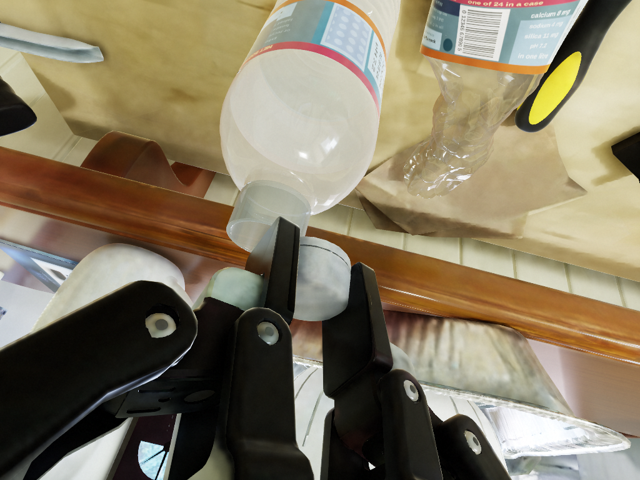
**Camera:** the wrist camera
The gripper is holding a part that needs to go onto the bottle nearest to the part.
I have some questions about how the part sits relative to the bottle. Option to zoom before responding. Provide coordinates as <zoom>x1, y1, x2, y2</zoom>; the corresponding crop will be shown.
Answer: <zoom>180, 50, 510, 380</zoom>
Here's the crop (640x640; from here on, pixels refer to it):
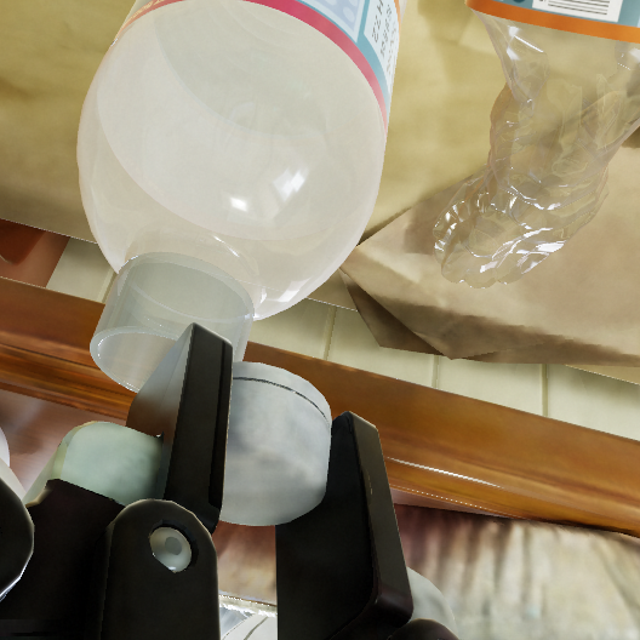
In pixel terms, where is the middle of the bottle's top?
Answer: [162, 371]
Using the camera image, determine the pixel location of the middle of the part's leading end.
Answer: [254, 411]
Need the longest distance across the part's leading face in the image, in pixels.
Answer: 156 px
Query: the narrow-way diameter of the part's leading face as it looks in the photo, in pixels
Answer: 92 px
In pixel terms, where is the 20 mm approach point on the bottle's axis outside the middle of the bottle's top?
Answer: [126, 477]
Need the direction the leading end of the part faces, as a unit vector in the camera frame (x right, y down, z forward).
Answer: [0.12, -0.75, 0.65]
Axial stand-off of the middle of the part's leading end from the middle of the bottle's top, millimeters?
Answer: 3.5 mm
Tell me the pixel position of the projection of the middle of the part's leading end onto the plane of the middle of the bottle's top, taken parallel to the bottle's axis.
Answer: [258, 393]
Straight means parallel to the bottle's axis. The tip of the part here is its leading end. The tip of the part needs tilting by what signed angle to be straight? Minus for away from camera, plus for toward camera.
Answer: +11°
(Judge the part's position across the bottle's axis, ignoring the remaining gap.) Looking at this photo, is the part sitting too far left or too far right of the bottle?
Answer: It's sitting too far right.
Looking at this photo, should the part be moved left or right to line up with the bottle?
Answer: It should be moved left.
